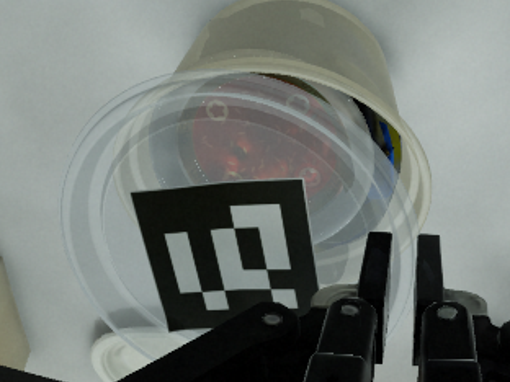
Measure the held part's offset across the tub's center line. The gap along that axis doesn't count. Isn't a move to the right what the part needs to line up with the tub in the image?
Yes

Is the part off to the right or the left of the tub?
It's off to the left.

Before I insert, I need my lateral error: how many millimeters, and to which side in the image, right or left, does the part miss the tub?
9.0 mm, left

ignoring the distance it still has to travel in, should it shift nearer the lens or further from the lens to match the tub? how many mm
further from the lens, 1.8 mm

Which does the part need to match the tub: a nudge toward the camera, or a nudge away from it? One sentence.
It needs a nudge away from the camera.

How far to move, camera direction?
1.8 mm away from the camera.

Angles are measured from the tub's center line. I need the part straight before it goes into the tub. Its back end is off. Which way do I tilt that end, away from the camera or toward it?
Away from the camera.

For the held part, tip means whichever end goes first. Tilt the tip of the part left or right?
Left

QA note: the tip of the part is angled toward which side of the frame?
Right
